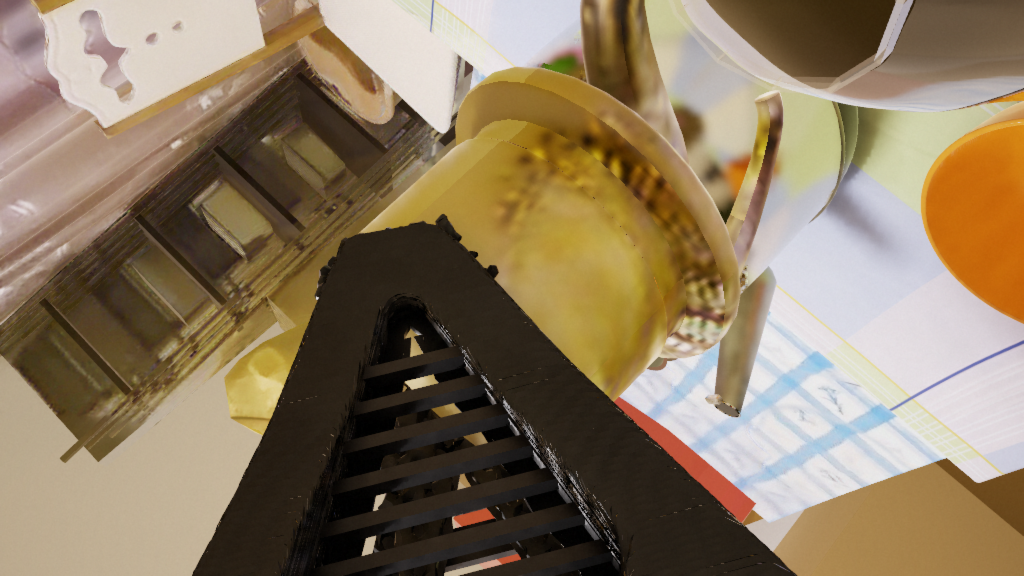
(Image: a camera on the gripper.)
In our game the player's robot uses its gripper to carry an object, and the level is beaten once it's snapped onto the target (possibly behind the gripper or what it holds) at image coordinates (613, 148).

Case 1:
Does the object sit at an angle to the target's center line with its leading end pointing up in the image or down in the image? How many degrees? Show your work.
Leading end at (599, 210)
20 mm back along its center line: (527, 279)
If it were straight, that would be at (527, 279)
The difference has a component of 0.3 px up in the image
At about 5.63 px/mm, that's 0.3 / 5.63 = 0.1 mm
Its tail end leans asin(0.1 / 20) = 0° that way
=> 0°
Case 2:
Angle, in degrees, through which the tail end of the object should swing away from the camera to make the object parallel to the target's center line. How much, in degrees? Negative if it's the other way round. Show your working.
If it were straight, the object would be seen about 62° from end-on
It's seen about 60° from end-on
Its tail end leans 62 - 60 = 2° towards the camera, so its leading end points away from the camera
=> +2
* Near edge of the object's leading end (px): (677, 142)
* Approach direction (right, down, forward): [0.68, -0.65, 0.35]
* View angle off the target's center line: 58°
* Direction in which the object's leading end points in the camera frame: [0.67, -0.64, 0.37]
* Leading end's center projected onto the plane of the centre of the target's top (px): (637, 174)
